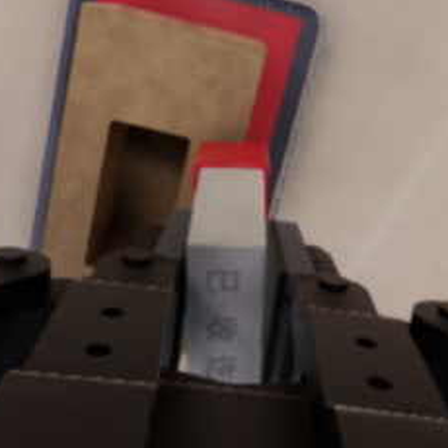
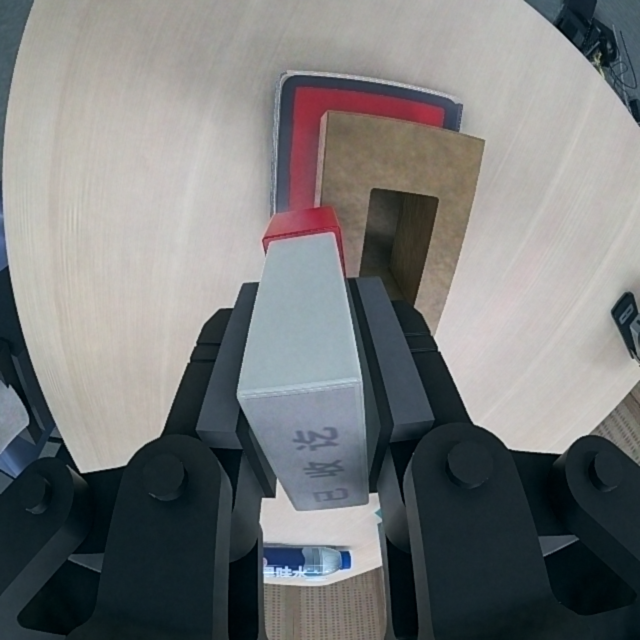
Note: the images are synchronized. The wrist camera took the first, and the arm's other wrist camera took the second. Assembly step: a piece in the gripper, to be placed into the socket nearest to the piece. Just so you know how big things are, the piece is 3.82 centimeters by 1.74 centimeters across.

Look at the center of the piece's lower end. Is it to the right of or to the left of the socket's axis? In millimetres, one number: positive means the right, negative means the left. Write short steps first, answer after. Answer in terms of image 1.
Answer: Leading end at (232,211), socket at (135,203)
Gap along the axis ≈ 3.2 mm
Pushed straight in, it lands at (232,208)
Its miss has a component of 94.1 px to the right
Scale that way ≈ 3.69 px/mm
Offset = 94.1 / 3.69 = 25.5 mm
Final answer: 25.5
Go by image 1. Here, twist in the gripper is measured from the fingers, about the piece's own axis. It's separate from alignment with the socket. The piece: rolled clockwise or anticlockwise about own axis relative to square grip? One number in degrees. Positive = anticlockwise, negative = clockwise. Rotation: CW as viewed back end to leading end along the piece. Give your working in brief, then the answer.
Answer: Across its leading end, its midline runs from (199,210) to (264,212)
Square in the fingers, that would run from (199,207) to (264,215)
So it's rolled about 6° anticlockwise
Final answer: 6
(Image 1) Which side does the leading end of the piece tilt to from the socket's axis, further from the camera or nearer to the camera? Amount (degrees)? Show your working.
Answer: If it were straight, the piece would be seen about 17° from end-on
It's seen about 19° from end-on
Its back end leans 19 - 17 = 2° further from the camera, so its leading end points nearer to the camera
Final answer: 2° nearer
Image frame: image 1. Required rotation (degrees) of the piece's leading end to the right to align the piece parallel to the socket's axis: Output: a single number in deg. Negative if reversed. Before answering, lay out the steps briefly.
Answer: Leading end at (232,211)
50 mm back along its center line: (226,294)
If it were straight, that would be at (228,288)
The difference has a component of 0.1 px to the left
At about 5.09 px/mm, that's 0.1 / 5.09 = 0.0 mm
Its back end leans asin(0.0 / 50) = 0° that way
Final answer: 0
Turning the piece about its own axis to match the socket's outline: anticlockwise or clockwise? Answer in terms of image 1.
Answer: Clockwise
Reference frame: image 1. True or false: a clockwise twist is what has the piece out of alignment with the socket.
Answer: False
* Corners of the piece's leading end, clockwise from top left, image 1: (200,141), (267,142), (262,277), (199,275)
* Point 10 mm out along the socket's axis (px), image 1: (129,214)
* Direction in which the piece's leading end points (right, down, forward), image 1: [-0.01, -0.33, 0.95]
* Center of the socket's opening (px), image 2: (394,257)
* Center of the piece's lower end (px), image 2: (312,270)
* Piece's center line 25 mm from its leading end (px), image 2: (313,313)
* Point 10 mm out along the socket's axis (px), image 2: (403,270)
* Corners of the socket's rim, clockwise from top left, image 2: (371,187), (439,197), (412,314), (353,311)
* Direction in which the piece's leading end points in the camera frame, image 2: [-0.03, -0.55, 0.84]
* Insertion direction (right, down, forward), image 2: [-0.03, -0.57, 0.82]
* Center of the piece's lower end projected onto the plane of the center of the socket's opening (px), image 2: (312,265)
